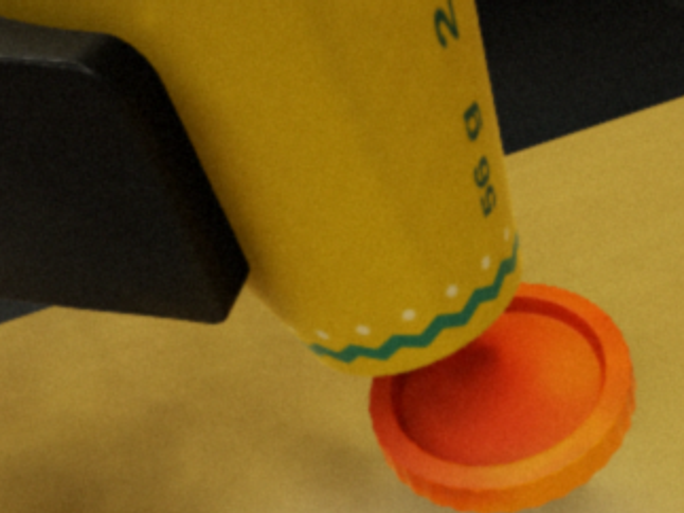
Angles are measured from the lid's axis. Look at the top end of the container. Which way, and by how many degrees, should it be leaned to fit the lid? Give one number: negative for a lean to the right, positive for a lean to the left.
-4°
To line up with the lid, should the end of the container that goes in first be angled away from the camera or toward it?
away
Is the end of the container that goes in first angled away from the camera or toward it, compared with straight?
toward
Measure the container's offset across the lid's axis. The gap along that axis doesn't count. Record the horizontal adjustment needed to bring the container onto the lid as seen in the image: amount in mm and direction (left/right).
8.2 mm right
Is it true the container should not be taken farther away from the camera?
Yes
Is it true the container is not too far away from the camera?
No
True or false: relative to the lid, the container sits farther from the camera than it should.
True
